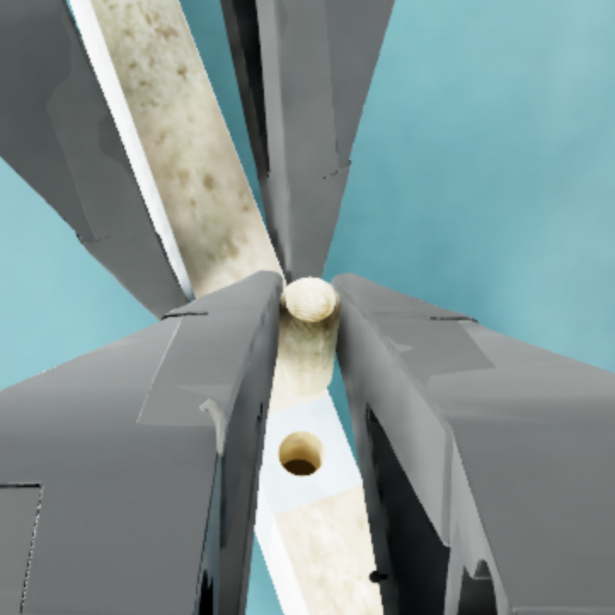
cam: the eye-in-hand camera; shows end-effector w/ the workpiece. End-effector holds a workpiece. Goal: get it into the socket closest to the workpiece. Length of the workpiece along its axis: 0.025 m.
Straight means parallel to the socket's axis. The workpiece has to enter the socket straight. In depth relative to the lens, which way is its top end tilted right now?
Away from the lens

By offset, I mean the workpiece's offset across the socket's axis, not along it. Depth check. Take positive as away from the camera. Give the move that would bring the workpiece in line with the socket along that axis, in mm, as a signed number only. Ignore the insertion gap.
-2.3

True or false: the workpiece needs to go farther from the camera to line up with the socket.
False

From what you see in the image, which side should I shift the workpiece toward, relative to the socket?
The right

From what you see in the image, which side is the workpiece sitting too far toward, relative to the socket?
The left
